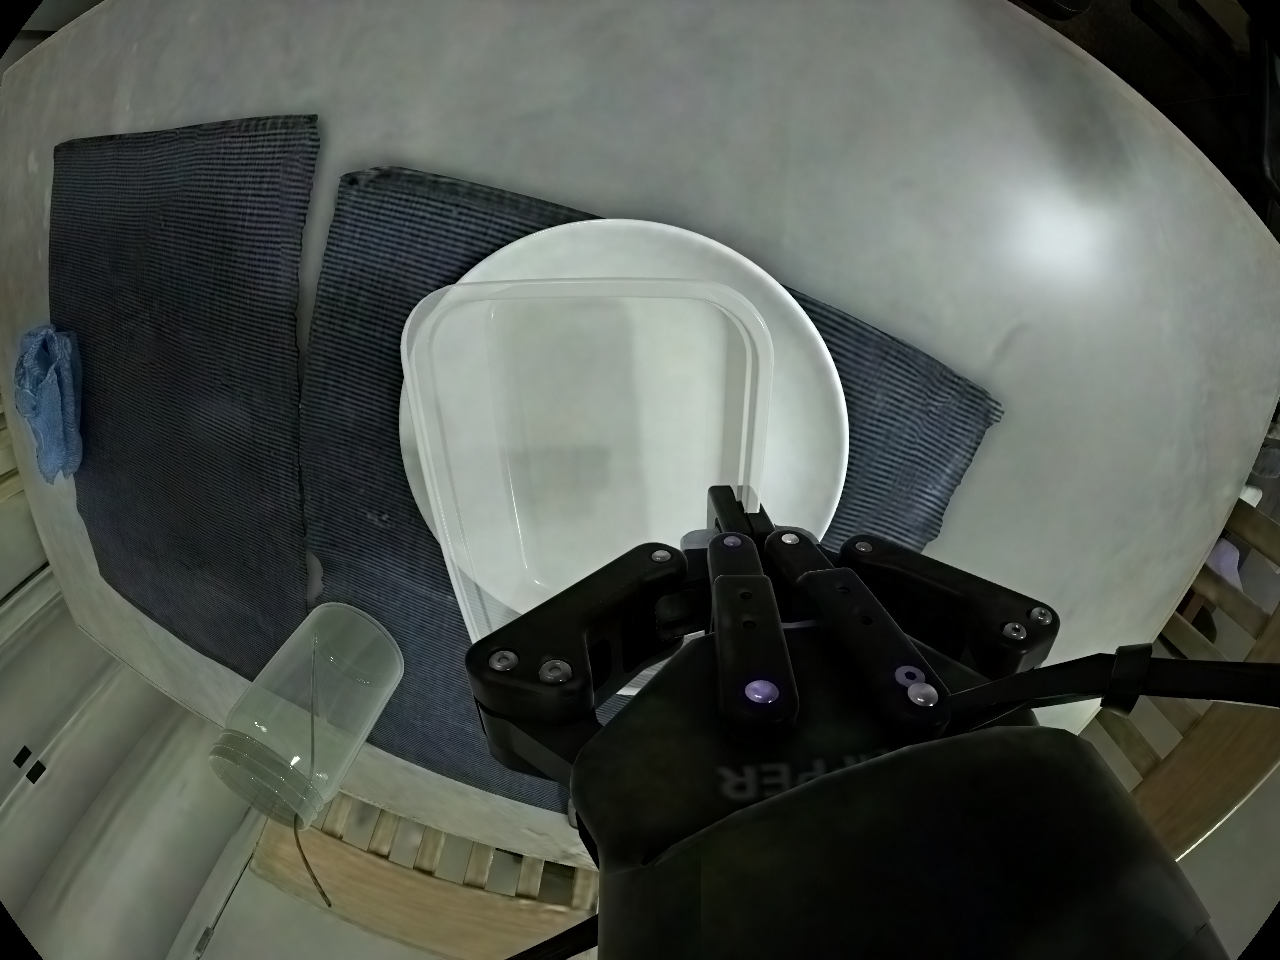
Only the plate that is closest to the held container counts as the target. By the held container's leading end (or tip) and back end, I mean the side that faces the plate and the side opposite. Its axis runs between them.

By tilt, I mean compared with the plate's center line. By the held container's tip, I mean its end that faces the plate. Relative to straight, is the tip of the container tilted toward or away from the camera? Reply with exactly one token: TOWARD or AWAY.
TOWARD
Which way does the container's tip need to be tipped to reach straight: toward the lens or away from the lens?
Away from the lens, by 4.2°.
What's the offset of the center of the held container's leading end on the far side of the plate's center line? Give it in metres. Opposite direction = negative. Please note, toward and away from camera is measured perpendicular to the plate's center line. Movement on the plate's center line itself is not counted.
-0.0081
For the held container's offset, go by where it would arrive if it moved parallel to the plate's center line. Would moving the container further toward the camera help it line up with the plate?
No
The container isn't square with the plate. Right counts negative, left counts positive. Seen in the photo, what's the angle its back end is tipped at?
-2.3°
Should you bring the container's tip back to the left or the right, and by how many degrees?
The right, 2.3°
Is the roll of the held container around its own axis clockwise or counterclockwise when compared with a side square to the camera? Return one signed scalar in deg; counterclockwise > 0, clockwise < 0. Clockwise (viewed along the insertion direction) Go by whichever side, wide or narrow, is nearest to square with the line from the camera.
14.7
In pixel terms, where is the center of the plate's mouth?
[613, 467]
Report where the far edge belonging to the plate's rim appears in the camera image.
[560, 625]
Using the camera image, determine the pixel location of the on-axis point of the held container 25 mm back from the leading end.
[602, 498]
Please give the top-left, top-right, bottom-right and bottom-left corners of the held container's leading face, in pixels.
[492, 291], [725, 288], [705, 597], [532, 589]
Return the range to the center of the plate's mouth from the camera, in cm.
21.8 cm
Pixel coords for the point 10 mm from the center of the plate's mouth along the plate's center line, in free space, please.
[610, 477]
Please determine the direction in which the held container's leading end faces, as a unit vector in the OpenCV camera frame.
[0.08, -0.50, 0.86]
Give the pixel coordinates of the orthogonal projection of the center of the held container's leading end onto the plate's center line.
[608, 482]
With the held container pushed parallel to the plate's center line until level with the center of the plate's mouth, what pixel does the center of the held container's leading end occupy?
[616, 449]
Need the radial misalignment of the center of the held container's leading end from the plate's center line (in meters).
0.0082
